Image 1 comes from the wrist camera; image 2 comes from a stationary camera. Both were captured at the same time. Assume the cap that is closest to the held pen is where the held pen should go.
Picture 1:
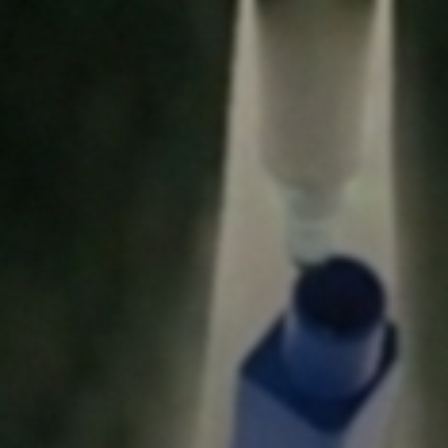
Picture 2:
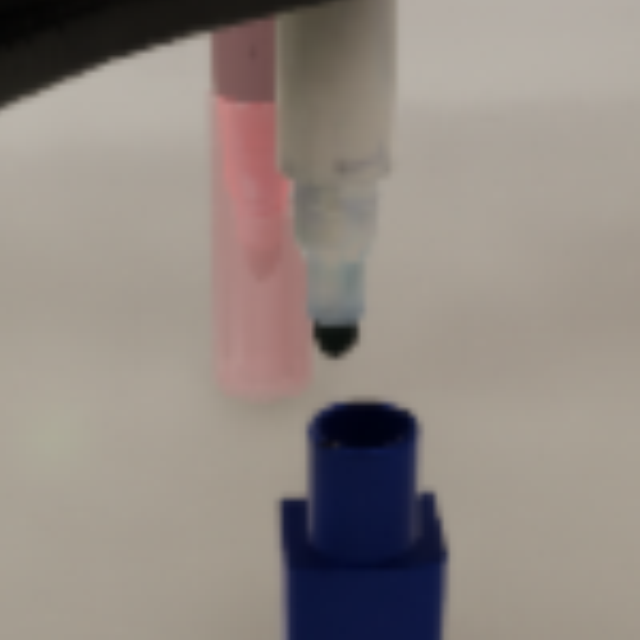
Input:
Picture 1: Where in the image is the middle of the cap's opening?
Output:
(339,295)
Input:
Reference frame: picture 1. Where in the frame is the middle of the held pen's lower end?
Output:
(309,265)
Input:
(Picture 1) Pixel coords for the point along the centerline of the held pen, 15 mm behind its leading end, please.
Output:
(311,152)
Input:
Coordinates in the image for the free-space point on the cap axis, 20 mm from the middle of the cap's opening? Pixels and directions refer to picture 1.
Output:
(362,163)
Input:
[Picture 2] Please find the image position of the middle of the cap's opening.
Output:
(363,425)
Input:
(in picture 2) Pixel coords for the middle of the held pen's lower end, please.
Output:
(335,355)
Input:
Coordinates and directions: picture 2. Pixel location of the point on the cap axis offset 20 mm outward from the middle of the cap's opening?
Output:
(364,195)
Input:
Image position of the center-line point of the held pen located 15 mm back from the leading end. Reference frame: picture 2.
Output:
(336,176)
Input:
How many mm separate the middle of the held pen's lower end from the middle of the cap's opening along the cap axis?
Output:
5.2 mm
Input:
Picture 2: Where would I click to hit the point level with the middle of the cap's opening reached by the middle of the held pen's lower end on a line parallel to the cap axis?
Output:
(335,411)
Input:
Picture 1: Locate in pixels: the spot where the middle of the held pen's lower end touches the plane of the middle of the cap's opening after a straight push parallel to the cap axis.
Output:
(304,296)
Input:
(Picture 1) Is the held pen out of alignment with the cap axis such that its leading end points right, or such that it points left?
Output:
right
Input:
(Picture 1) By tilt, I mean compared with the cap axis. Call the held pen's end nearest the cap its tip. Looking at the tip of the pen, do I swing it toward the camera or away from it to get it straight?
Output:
Away
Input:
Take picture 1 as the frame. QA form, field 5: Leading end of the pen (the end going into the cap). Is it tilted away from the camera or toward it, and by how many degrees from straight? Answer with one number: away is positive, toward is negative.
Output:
-3°
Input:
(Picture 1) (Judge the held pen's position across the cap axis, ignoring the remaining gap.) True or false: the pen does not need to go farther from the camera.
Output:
False
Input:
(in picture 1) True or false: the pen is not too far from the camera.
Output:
True
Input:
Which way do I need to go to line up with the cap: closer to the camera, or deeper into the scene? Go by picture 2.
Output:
Closer to the camera.
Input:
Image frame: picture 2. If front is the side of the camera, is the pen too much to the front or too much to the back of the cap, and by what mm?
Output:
Too much to the back, 2.3 mm.
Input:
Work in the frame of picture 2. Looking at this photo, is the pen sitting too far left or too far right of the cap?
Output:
It's sitting too far left.
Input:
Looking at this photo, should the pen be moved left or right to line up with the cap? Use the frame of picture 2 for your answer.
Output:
It should be moved right.
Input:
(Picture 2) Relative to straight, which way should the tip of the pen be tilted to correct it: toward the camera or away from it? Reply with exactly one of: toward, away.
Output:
away
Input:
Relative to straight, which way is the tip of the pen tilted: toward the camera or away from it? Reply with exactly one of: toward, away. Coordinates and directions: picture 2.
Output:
toward
